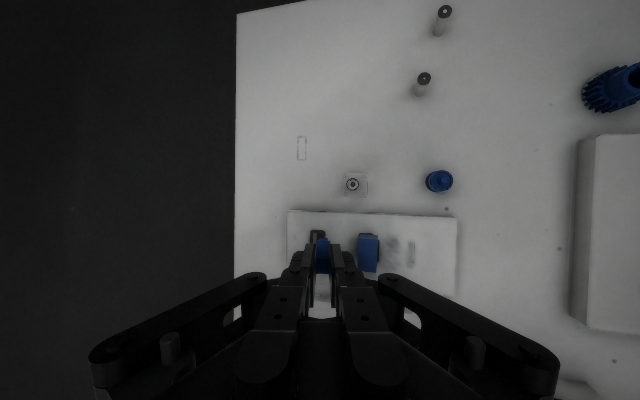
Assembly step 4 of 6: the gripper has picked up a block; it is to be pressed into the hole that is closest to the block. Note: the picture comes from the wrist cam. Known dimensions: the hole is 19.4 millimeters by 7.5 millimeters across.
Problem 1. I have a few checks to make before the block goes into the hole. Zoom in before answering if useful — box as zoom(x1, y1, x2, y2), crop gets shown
zoom(270, 210, 370, 310)
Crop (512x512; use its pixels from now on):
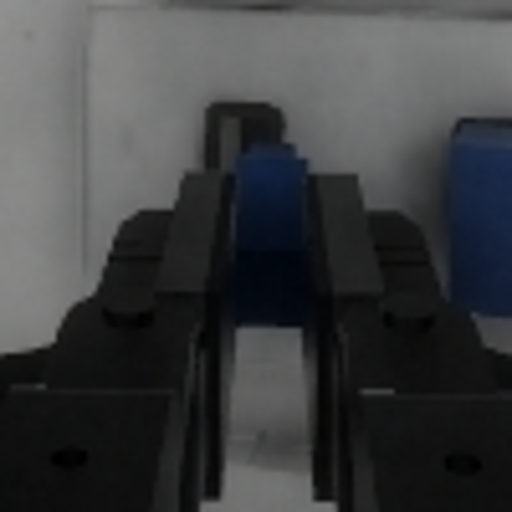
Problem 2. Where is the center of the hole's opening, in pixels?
x=243, y=184
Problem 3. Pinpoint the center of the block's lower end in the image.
x=270, y=204
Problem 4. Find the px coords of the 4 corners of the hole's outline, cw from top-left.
x=219, y=115, x=270, y=119, x=267, y=254, x=216, y=249
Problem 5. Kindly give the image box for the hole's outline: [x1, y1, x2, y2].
[216, 115, 270, 254]
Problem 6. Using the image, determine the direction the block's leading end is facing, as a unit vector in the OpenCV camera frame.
[0.01, -0.17, 0.99]
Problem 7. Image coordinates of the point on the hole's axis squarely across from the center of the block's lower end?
x=236, y=189
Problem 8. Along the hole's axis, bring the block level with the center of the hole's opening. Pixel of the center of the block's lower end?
x=275, y=199
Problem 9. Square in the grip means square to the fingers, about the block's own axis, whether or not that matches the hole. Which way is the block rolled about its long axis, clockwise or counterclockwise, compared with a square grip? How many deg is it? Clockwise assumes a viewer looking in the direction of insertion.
clockwise, 2 deg
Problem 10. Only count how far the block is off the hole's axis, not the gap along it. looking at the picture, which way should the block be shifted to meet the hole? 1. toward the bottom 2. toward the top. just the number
2
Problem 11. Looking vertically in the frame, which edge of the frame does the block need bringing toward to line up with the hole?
The top edge
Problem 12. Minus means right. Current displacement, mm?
-4.8 mm
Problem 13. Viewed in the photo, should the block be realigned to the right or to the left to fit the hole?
Left
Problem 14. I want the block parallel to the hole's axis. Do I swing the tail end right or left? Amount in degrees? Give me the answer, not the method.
left, 14 deg
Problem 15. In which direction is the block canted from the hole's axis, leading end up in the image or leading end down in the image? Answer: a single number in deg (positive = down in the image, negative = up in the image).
-8
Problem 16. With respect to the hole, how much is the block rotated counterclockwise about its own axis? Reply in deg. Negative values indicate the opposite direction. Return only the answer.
-2
